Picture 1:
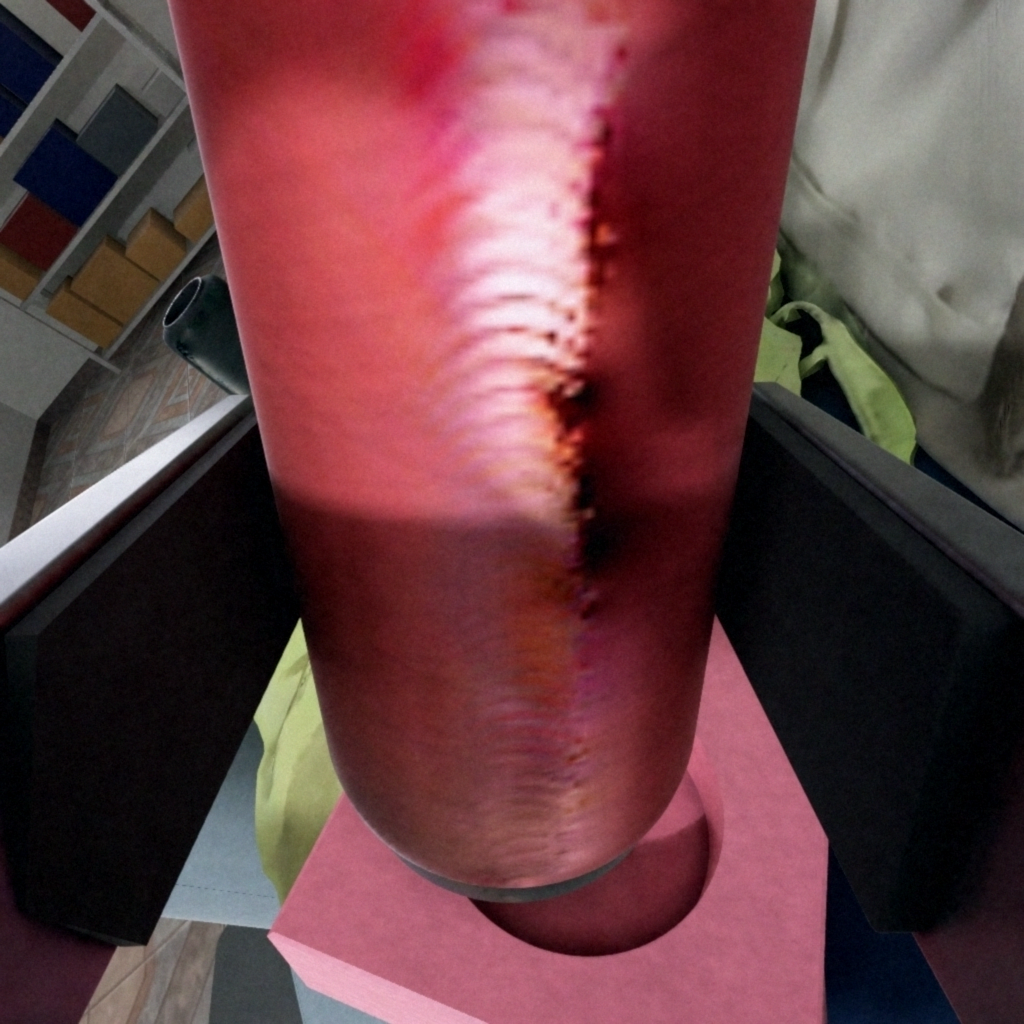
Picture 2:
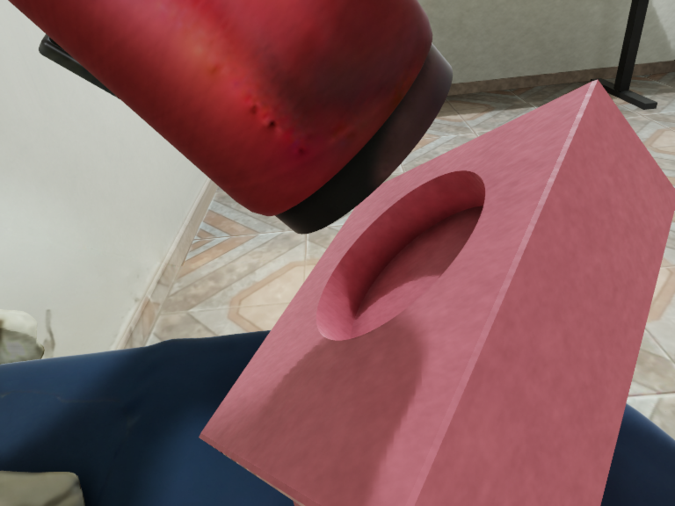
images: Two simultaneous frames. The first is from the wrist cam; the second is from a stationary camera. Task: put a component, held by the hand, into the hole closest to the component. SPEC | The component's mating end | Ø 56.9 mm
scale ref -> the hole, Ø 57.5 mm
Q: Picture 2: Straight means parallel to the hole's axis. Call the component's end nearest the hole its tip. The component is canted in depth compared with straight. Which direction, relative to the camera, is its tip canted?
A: Away from the camera

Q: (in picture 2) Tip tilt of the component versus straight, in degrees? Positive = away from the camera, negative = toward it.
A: +5°

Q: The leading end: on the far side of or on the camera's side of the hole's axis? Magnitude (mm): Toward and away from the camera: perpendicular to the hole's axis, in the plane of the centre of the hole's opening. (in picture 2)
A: Camera's side, 5.0 mm

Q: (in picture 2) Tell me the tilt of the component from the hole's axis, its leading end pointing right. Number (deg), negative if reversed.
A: 2

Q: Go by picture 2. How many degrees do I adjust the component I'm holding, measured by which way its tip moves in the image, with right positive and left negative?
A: -2°
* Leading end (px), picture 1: (511, 745)
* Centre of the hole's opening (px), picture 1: (577, 791)
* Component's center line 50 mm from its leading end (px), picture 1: (507, 523)
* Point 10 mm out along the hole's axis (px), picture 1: (581, 769)
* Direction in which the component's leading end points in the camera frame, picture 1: [0.01, 0.77, 0.64]
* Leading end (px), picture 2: (363, 147)
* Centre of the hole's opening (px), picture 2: (392, 250)
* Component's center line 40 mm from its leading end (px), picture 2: (226, 13)
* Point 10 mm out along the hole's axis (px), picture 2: (366, 225)
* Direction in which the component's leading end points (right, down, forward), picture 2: [0.71, 0.59, 0.38]
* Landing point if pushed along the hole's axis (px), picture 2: (433, 220)
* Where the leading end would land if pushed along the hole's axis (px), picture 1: (510, 807)

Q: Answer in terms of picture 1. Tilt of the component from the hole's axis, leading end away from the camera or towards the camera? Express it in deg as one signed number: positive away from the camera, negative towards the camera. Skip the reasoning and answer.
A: -5
